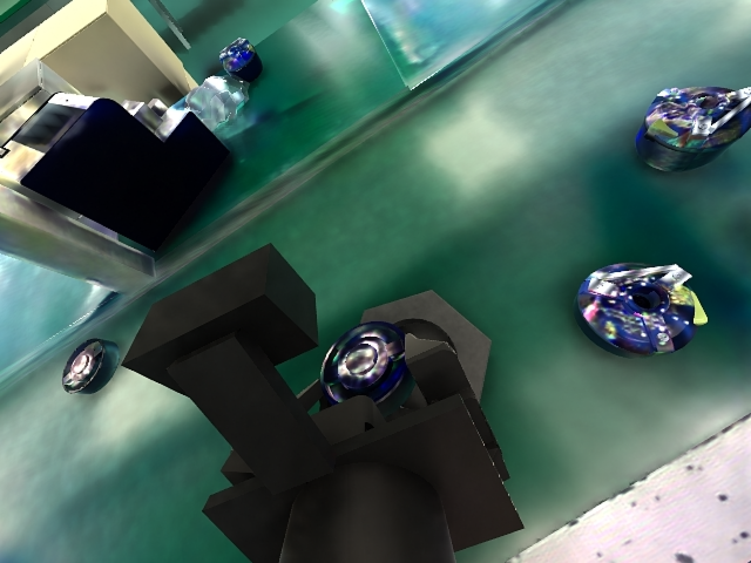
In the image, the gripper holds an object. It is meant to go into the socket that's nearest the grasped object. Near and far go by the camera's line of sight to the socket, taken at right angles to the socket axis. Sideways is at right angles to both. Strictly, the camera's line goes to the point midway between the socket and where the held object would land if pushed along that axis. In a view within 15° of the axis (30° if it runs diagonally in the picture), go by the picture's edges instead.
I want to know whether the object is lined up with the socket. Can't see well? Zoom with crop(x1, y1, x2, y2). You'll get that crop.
crop(350, 250, 570, 470)
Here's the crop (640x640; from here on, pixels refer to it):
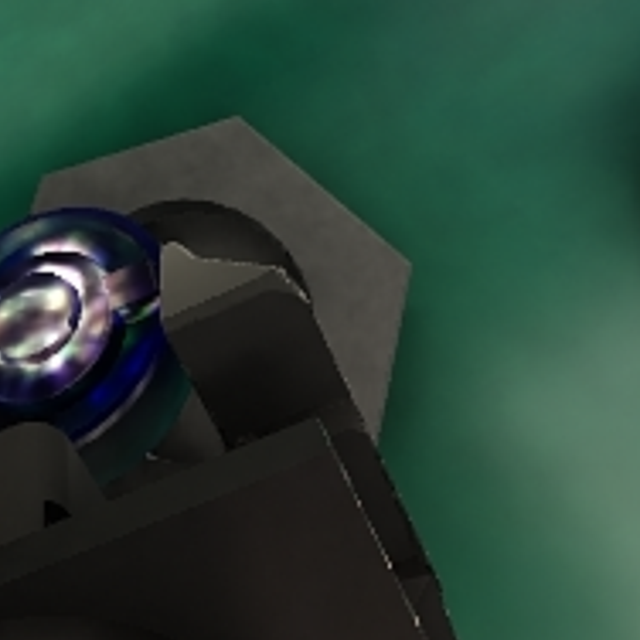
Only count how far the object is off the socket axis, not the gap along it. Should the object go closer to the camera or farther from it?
Closer
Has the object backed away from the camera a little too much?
Yes
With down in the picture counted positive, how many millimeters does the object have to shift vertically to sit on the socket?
-21 mm
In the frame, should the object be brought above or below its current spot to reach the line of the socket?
Above
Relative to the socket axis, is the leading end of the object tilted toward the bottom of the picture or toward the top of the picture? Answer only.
Down
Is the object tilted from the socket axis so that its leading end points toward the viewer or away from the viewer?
Toward
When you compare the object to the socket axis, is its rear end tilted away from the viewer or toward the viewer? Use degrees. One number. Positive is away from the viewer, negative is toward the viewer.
18
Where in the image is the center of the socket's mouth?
[181, 323]
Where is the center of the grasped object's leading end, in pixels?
[72, 361]
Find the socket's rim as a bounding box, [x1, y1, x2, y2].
[60, 199, 314, 463]
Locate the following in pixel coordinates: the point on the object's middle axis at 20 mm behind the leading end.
[35, 318]
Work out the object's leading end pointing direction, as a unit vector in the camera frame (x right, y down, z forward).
[0.41, 0.67, 0.61]
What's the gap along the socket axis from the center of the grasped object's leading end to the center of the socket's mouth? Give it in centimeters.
Unclear from nearly end-on: probably 2 to 4.5 cm. A look from the side would help.
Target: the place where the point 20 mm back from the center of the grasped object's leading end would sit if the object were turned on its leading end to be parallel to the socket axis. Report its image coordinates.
[44, 350]
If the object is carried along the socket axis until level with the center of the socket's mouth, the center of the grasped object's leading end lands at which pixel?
[100, 372]
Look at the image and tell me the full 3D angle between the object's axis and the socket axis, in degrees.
23°
